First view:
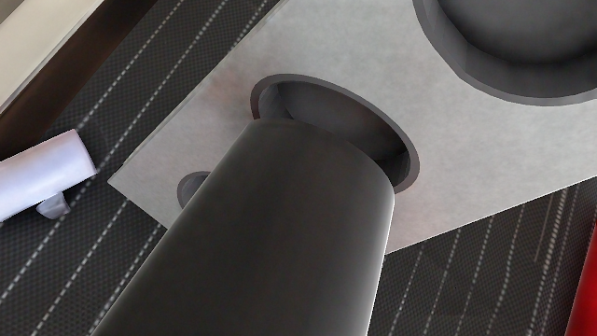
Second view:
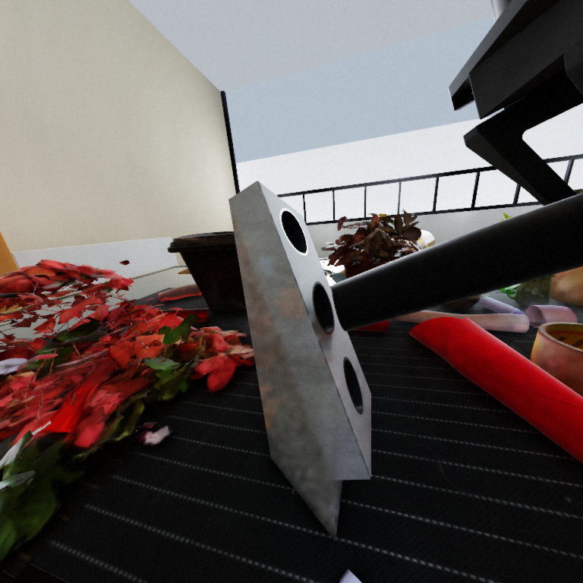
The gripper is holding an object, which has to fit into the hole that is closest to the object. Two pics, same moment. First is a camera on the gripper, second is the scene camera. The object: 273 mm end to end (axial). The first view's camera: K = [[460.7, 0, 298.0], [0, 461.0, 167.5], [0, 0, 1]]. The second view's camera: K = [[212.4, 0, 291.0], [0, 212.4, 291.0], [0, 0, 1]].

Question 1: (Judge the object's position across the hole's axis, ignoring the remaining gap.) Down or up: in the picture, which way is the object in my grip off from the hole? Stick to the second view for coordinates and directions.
down
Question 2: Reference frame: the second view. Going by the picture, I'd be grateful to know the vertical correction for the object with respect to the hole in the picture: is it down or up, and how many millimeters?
Up, 3.5 mm
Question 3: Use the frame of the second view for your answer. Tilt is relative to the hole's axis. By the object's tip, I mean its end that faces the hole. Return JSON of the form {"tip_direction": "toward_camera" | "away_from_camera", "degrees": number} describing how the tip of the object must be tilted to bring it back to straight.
{"tip_direction": "toward_camera", "degrees": 2}
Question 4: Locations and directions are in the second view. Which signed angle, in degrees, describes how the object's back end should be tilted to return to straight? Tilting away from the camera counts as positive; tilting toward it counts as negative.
+2°
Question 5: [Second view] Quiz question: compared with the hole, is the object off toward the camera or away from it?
Away from it
